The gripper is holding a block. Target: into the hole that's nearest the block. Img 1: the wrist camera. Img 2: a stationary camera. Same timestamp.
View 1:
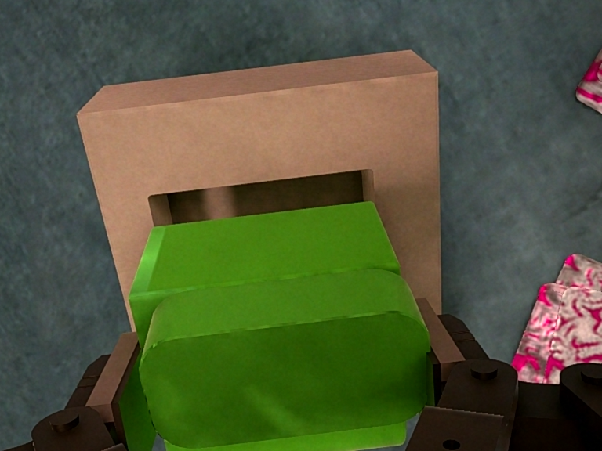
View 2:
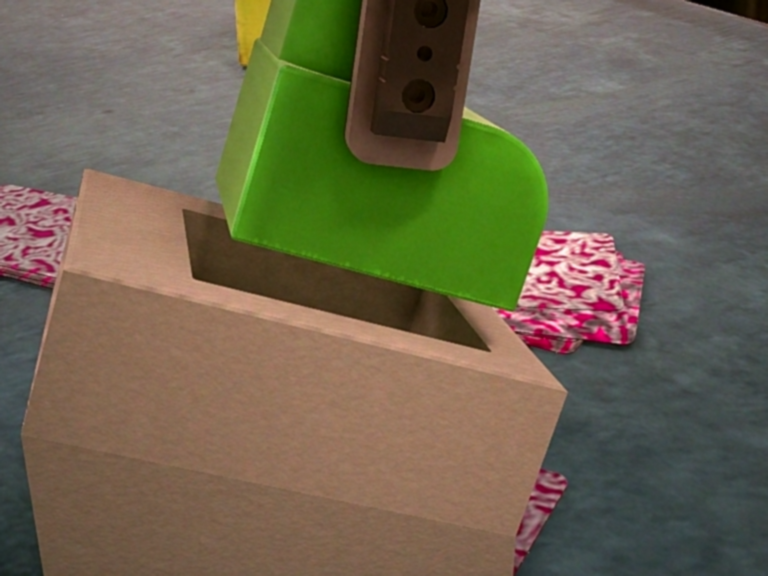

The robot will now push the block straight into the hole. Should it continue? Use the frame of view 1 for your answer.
No. Move the block 4 mm nearer to the camera. Then slide it straight in.

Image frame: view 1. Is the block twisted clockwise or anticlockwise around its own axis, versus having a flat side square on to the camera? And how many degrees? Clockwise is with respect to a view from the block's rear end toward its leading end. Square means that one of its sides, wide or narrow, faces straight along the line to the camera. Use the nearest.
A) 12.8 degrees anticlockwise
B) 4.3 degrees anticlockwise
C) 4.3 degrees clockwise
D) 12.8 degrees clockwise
B

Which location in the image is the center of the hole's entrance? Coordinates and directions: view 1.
(274, 282)

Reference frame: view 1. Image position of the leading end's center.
(276, 310)

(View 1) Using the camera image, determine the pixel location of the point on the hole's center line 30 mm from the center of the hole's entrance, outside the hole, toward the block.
(277, 340)

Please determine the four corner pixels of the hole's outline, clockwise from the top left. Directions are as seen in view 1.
(146, 195), (373, 168), (384, 358), (188, 382)

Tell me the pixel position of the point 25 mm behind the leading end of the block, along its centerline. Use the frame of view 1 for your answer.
(278, 363)

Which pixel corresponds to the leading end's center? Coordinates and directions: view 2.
(354, 242)

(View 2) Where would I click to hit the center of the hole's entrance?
(325, 275)

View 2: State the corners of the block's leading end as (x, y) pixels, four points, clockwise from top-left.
(214, 179), (449, 243), (515, 314), (230, 239)

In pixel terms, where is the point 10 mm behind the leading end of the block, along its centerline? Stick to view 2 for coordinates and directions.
(366, 201)

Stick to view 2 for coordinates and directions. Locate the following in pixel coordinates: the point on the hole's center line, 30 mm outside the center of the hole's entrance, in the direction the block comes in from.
(363, 151)

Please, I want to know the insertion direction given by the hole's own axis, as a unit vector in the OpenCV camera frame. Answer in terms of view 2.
[-0.30, 0.93, 0.22]

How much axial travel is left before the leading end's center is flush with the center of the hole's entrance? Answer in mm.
9 mm

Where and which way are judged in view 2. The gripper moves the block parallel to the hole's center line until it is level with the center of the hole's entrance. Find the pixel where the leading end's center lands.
(342, 279)

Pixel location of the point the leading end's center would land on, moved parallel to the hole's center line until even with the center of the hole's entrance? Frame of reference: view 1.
(275, 294)

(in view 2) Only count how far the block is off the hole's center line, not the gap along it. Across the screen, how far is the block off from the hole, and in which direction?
4 mm to the right

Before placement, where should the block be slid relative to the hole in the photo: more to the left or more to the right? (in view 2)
It should be slid more to the left.

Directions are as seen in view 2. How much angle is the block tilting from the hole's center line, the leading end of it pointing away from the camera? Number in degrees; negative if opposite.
-0.1
